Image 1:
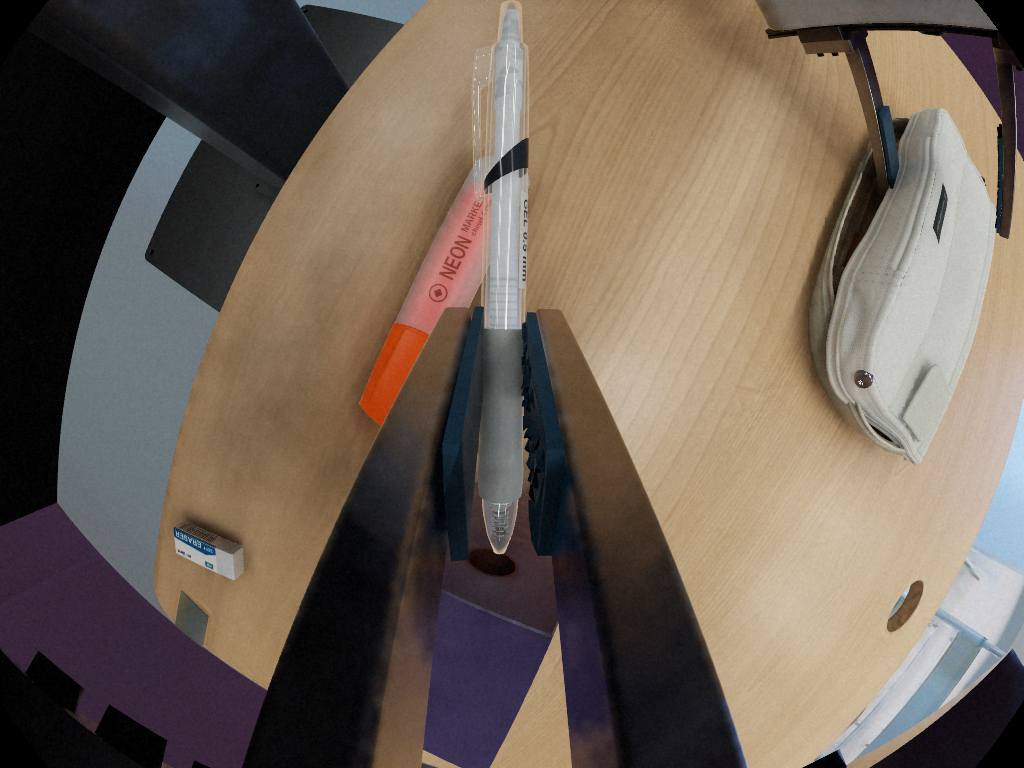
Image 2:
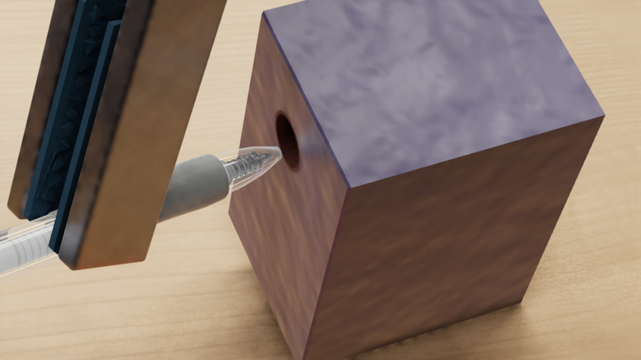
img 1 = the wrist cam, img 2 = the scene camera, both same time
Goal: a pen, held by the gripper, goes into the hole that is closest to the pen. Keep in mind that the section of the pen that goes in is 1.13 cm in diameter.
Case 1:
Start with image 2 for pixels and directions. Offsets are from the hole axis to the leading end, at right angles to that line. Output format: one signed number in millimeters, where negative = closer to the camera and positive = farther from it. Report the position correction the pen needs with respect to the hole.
-4
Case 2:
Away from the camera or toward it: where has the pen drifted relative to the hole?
Away from it
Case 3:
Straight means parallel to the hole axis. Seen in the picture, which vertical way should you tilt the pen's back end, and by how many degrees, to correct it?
Up, 4.5°
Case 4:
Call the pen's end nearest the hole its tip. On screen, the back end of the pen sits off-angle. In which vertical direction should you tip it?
Up
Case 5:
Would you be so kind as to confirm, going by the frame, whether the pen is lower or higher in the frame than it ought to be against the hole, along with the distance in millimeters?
Lower, 2 mm
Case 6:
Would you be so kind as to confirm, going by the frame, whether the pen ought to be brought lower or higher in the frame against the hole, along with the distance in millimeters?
Higher, 2 mm
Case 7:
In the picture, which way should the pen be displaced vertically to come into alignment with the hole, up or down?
Up
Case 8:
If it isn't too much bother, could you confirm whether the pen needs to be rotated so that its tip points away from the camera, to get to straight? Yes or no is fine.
No
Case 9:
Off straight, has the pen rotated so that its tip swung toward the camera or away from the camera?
Away from the camera
